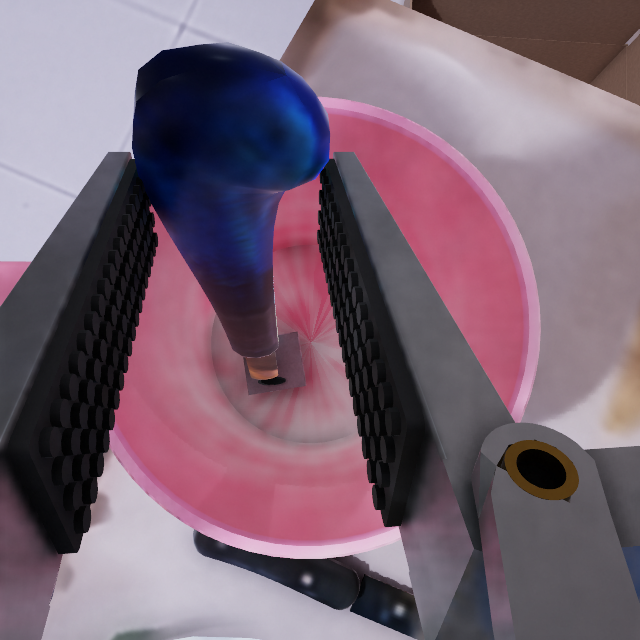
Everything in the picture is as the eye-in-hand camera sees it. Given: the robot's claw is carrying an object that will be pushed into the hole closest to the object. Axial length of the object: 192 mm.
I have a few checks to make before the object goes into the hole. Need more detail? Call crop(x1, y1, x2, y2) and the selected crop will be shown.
crop(210, 320, 310, 420)
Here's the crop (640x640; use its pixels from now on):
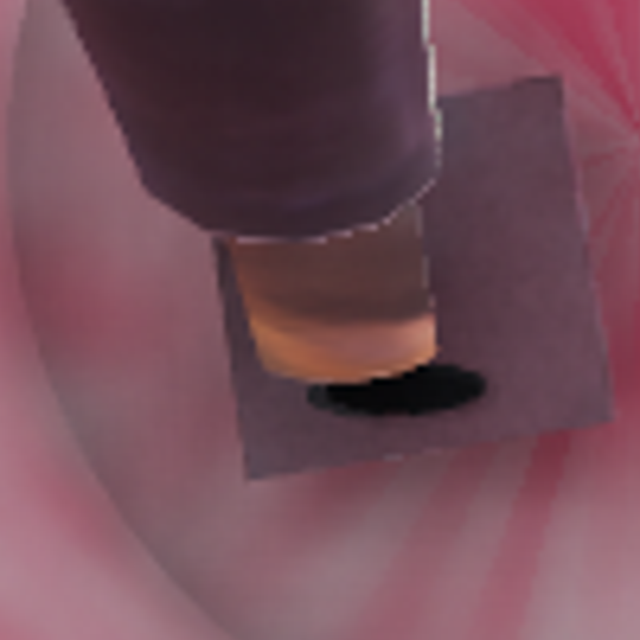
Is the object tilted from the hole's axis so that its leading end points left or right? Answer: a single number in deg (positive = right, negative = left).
-1.4
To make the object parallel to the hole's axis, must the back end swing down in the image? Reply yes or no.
Yes
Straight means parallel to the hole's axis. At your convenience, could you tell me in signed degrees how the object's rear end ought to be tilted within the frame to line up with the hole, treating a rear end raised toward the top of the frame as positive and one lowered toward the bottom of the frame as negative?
-15.3°
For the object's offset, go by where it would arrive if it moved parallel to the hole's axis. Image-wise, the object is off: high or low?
High
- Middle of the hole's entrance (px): (396, 390)
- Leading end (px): (353, 371)
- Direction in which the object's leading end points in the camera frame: [-0.04, 0.36, 0.93]
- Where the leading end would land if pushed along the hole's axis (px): (364, 370)
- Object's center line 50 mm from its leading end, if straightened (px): (282, 376)
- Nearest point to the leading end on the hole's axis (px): (386, 392)
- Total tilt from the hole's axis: 15.3°
